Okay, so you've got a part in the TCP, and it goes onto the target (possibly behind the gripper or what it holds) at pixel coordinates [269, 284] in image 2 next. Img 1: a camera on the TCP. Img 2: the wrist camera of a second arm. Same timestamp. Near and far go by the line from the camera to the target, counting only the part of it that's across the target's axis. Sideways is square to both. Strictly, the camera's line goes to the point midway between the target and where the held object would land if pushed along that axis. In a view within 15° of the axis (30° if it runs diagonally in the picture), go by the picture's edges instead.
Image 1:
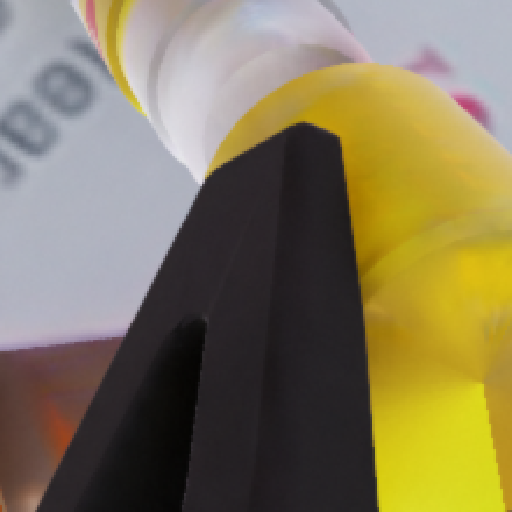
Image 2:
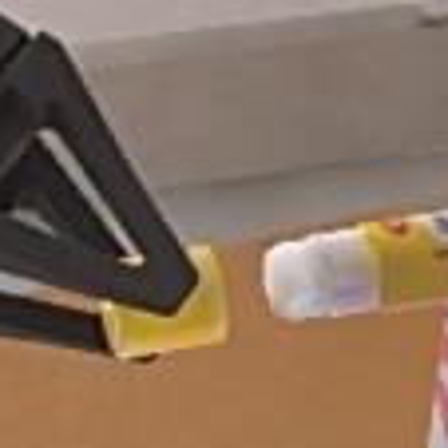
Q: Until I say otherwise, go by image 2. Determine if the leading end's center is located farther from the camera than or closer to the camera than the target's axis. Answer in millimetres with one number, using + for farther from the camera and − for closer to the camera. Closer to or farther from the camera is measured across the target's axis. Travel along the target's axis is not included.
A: -2

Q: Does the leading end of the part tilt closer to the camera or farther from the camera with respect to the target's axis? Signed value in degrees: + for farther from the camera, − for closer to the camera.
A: 0
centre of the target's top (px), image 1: [298, 138]
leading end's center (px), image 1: [343, 204]
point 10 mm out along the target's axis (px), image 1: [333, 184]
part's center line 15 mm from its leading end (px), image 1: [408, 288]
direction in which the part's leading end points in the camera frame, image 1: [-0.31, -0.39, 0.87]
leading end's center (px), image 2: [213, 293]
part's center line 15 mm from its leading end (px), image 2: [160, 302]
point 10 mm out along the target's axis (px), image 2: [235, 290]
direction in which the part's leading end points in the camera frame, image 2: [0.97, -0.12, 0.23]
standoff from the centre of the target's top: 17 mm
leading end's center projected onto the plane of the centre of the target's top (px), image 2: [271, 283]
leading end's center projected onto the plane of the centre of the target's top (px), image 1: [283, 126]
